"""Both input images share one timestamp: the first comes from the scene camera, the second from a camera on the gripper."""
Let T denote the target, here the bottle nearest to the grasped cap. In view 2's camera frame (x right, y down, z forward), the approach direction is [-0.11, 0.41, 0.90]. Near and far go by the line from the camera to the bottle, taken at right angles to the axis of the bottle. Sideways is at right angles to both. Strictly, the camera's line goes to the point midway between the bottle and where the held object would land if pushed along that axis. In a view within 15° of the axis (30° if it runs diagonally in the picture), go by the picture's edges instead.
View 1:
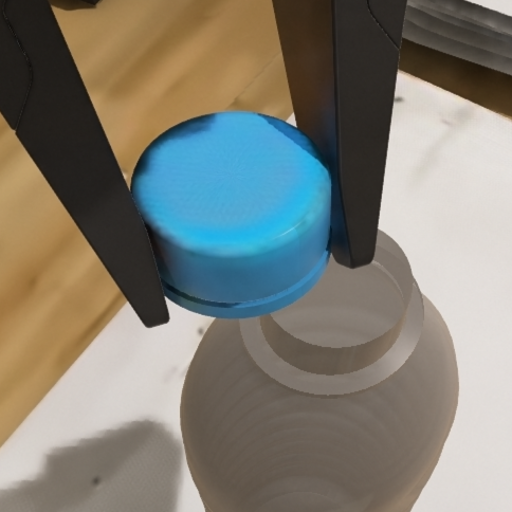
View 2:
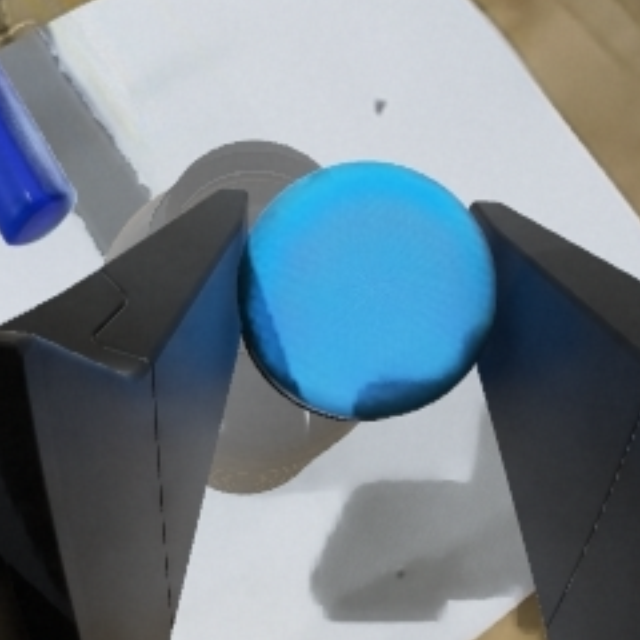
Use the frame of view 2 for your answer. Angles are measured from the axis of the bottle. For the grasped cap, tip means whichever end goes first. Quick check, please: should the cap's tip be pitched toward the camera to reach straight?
Yes
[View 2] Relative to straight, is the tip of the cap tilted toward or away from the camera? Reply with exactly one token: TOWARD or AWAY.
AWAY
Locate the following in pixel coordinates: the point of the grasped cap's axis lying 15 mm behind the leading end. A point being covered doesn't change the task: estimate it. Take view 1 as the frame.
[230, 179]
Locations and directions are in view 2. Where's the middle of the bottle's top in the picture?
[257, 223]
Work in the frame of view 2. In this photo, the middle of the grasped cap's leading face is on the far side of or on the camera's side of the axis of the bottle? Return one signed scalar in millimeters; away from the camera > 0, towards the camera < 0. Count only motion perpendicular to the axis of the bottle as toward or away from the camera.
-5.6
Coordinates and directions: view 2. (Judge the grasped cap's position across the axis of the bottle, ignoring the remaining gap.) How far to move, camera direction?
5.6 mm away from the camera.
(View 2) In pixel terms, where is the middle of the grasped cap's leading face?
[355, 303]
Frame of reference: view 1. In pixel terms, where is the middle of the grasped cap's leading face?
[237, 241]
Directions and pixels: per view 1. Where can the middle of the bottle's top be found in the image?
[337, 279]
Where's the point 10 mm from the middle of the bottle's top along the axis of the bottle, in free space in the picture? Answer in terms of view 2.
[262, 199]
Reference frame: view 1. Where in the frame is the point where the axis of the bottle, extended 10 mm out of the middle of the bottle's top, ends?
[337, 247]
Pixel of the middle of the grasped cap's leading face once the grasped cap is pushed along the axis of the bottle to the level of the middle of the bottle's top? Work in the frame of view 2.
[351, 308]
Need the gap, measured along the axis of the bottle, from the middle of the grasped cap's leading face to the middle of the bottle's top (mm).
3.1 mm
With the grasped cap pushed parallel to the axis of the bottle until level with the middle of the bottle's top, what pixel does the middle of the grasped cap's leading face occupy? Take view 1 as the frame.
[239, 252]
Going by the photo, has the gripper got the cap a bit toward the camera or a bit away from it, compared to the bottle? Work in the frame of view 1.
A bit away from the camera, 7.1 mm.
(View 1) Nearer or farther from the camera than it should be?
farther
